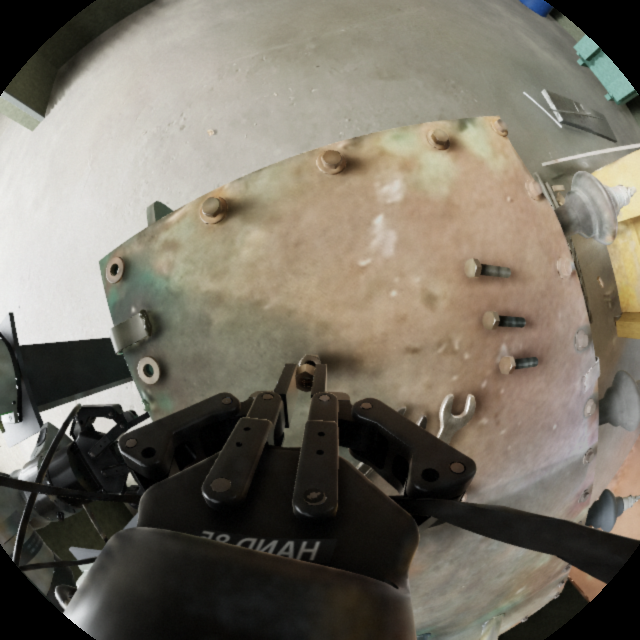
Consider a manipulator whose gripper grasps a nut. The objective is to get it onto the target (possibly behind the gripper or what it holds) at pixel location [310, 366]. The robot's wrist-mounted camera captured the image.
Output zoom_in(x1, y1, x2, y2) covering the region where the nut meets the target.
zoom_in(260, 320, 360, 420)
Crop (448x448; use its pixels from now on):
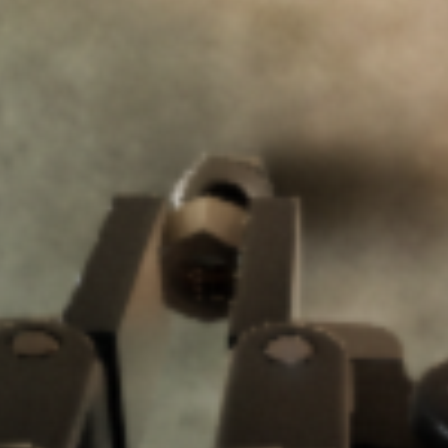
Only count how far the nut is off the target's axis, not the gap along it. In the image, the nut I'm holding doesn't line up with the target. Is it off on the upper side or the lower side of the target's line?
lower
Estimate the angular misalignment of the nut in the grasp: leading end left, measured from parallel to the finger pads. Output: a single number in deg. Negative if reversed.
0
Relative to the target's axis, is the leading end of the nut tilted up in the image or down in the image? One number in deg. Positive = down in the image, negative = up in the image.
-27
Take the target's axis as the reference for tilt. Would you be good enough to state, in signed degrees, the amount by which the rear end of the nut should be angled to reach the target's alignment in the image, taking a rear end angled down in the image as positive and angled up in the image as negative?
-27°
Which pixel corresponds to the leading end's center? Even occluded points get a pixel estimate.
(211, 240)
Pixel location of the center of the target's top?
(226, 206)
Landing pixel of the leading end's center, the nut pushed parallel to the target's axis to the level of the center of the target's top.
(213, 217)
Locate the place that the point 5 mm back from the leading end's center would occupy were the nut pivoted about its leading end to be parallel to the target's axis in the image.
(210, 247)
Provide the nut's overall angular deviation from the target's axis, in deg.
27°
